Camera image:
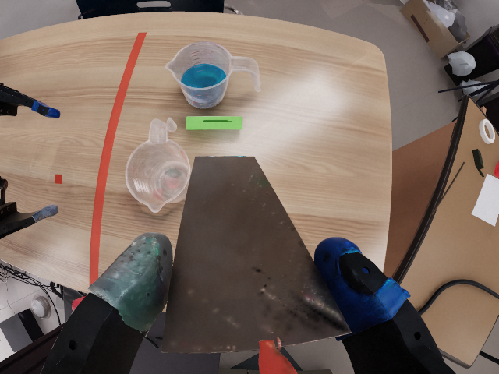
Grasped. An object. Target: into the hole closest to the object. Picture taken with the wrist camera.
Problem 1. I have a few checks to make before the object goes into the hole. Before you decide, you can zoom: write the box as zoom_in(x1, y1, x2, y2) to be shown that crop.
zoom_in(100, 70, 340, 310)
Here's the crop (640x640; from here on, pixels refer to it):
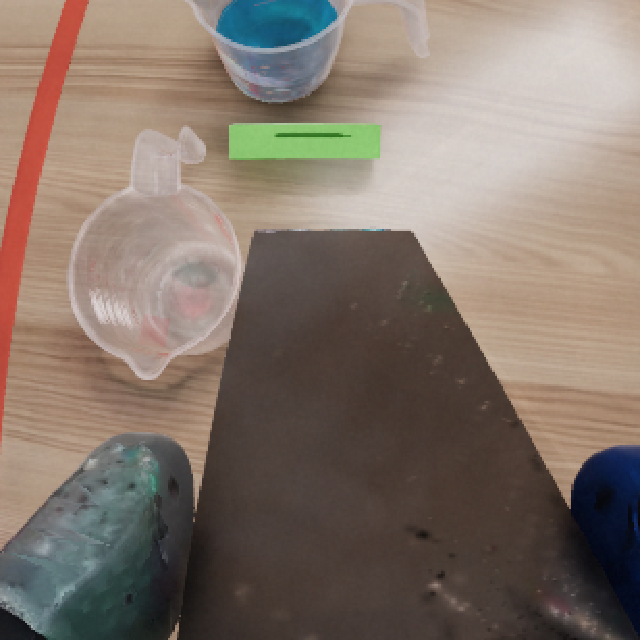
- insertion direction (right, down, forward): [-0.13, -0.31, 0.94]
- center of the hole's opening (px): (313, 135)
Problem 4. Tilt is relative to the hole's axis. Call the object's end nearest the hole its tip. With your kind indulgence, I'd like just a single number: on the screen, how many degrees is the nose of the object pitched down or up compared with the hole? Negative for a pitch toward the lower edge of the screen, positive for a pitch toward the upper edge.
+4°
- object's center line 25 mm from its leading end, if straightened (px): (336, 249)
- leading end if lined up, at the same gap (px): (315, 175)
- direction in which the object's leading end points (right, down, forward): [-0.16, -0.38, 0.91]
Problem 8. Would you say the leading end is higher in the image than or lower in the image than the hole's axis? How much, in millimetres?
lower, 15 mm
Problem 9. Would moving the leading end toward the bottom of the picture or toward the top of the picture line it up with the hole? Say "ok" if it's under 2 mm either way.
up
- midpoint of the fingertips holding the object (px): (390, 408)
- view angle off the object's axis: 16°
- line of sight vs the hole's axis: 3°
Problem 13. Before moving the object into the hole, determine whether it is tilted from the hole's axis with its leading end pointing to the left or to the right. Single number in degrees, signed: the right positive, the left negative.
-2
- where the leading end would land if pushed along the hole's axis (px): (321, 160)
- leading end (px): (332, 229)
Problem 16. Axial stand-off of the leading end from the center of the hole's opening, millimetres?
Can't tell exactly from nearly end-on: probably 196 to 237 mm. A look from the side would help.
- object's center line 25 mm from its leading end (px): (340, 257)
